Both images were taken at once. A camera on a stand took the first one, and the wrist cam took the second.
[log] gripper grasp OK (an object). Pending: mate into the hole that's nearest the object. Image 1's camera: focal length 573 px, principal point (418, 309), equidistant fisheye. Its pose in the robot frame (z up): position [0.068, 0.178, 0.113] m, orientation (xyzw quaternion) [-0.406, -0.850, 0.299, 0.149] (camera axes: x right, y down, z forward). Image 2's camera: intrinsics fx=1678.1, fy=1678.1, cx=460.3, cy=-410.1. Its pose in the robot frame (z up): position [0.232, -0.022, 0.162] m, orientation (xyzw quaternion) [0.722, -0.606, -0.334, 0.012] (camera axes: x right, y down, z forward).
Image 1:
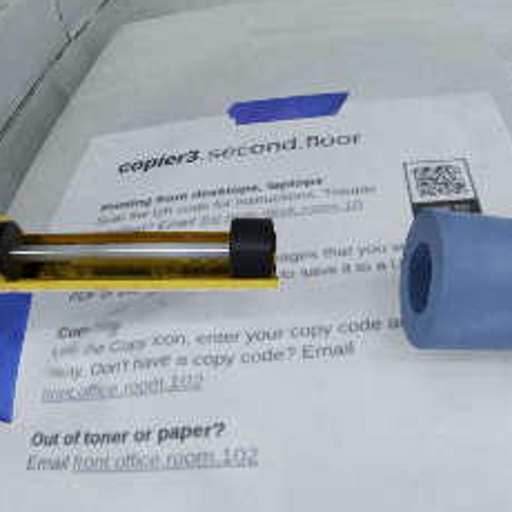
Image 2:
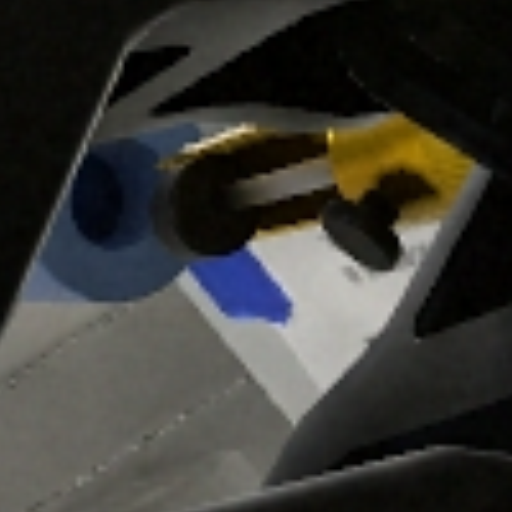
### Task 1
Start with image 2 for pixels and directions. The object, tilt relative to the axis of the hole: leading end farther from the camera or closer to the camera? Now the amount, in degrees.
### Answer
Closer, 1°
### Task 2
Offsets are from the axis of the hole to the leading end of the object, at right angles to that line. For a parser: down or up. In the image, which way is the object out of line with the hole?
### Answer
down
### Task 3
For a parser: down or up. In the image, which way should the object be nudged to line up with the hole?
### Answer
up
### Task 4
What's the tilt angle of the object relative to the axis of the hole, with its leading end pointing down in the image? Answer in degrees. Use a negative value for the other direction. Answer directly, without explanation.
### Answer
3
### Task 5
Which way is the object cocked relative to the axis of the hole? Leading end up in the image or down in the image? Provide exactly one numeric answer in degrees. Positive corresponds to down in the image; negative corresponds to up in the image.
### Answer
3
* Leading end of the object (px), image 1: (277, 254)
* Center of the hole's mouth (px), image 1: (419, 278)
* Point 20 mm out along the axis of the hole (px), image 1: (341, 273)
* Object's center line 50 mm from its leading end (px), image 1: (77, 255)
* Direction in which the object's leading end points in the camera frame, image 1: [0.96, 0.00, 0.29]
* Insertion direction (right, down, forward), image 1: [0.95, 0.05, 0.31]
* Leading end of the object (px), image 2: (197, 204)
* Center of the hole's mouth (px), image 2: (122, 192)
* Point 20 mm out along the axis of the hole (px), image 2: (159, 186)
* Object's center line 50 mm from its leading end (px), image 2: (331, 165)
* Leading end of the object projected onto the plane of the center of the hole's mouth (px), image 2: (126, 213)
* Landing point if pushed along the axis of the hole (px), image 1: (419, 264)
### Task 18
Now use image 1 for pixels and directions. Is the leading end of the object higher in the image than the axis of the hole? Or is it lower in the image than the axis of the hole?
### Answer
Higher
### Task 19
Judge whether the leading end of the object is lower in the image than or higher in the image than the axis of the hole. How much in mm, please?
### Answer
Higher, 4 mm
